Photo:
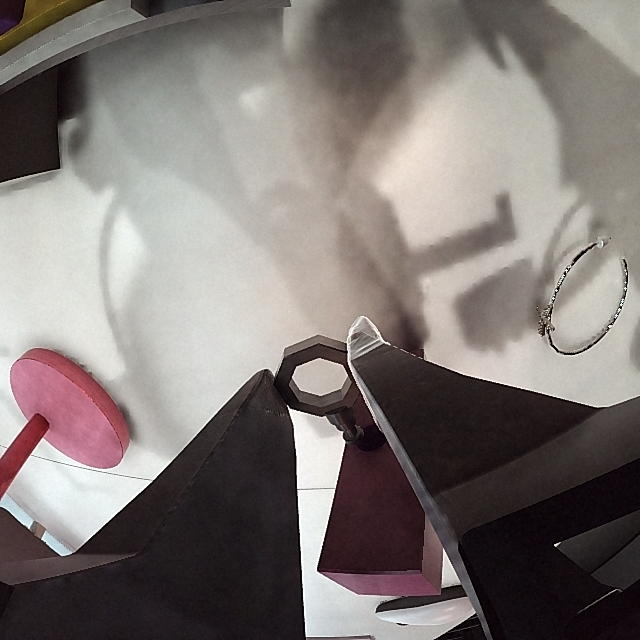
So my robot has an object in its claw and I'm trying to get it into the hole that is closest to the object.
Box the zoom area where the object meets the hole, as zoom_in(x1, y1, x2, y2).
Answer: zoom_in(280, 370, 420, 510)
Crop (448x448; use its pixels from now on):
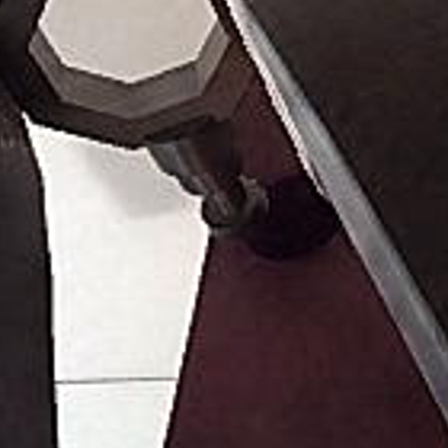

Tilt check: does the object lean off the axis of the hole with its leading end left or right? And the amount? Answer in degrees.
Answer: left, 1°

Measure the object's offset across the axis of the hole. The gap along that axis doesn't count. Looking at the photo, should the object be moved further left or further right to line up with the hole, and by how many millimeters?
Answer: Further right, 4 mm
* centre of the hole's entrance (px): [293, 216]
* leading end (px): [247, 228]
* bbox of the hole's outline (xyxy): [242, 173, 346, 261]
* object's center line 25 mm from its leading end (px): [133, 36]
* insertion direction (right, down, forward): [0.43, 0.80, 0.42]
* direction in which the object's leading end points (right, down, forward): [0.41, 0.81, 0.42]
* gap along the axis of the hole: 2 mm
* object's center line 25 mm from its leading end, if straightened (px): [129, 38]
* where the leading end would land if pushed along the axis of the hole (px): [254, 241]
